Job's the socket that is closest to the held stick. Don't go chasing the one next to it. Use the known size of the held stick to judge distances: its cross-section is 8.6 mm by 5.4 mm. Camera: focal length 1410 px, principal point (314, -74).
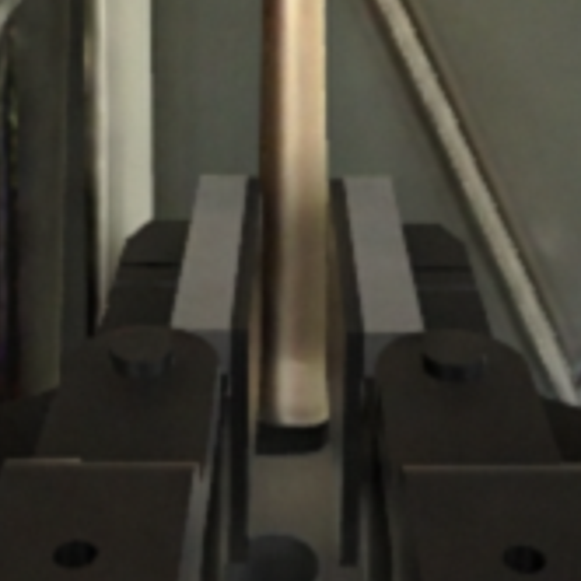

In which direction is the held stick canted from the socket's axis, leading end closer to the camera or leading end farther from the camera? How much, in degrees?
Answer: 2° closer
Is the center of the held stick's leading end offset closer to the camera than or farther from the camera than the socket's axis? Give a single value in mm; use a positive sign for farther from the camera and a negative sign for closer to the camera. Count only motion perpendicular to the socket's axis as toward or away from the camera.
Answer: +1.9
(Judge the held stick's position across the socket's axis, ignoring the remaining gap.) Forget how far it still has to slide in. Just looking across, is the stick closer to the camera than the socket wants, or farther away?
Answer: farther away
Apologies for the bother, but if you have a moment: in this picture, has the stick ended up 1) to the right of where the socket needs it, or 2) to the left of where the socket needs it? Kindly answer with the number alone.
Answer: 1
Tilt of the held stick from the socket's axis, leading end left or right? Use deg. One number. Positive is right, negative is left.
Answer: -1
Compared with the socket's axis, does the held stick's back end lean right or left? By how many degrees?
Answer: 1° right
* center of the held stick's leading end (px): (292, 415)
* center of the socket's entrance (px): (275, 428)
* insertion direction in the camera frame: [0.01, 0.96, 0.28]
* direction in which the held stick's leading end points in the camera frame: [-0.02, 0.97, 0.24]
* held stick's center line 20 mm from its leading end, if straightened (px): (290, 255)
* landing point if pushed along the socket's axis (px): (292, 417)
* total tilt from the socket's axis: 3°
